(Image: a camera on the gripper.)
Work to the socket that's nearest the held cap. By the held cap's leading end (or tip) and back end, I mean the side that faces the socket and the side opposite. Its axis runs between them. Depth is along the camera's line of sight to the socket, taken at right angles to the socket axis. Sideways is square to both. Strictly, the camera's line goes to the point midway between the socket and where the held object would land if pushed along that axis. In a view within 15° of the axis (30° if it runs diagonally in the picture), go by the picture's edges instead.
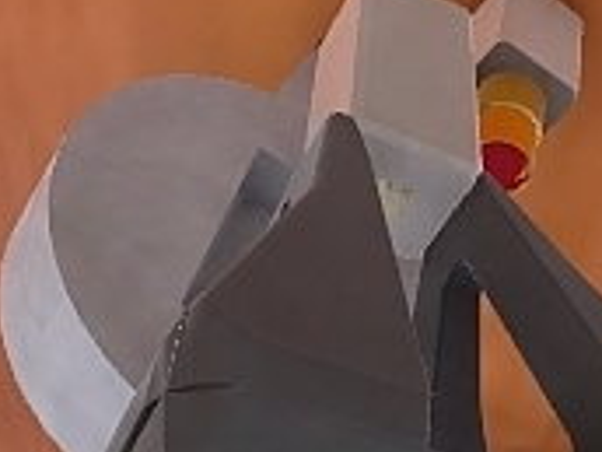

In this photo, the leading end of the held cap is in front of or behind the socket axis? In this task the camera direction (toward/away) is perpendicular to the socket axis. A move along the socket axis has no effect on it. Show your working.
Leading end at [362, 154], socket at [276, 255]
Gap along the axis ≈ 24.8 mm
Pushed straight in, it lands at [288, 237]
Its miss has a component of 21.5 px away from the viewer
Scale that way ≈ 3.73 px/mm
Offset = 21.5 / 3.73 = 5.8 mm
Final answer: behind

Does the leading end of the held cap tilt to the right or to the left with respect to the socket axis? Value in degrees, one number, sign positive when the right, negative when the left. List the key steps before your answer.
Leading end at [362, 154]
20 mm back along its center line: [418, 66]
If it were straight, that would be at [432, 76]
The difference has a component of 16.9 px to the left
At about 6.39 px/mm, that's 16.9 / 6.39 = 2.6 mm
Its back end leans asin(2.6 / 20) = 7° that way, so its leading end points to the right
Final answer: +7

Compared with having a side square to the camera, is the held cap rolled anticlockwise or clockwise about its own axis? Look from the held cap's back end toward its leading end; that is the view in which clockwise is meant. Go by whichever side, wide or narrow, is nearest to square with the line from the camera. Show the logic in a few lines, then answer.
Across its leading end, its midline runs from [305, 130] to [418, 176]
Square to the camera, that would run from [309, 120] to [415, 188]
So it's rolled about 18° anticlockwise
Final answer: anticlockwise

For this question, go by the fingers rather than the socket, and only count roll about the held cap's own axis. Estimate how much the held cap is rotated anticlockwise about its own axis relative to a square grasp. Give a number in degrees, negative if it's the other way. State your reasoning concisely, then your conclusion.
Across its leading end, its midline runs from [305, 130] to [418, 176]
Square in the fingers, that would run from [304, 131] to [418, 176]
So it's rolled about 0°
Final answer: 0

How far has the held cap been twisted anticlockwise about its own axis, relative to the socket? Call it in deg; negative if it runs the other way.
+10

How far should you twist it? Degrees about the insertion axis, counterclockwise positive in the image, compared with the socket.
-10
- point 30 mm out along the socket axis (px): [369, 152]
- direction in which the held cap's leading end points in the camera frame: [-0.47, 0.66, 0.59]
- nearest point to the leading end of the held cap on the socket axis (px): [351, 171]
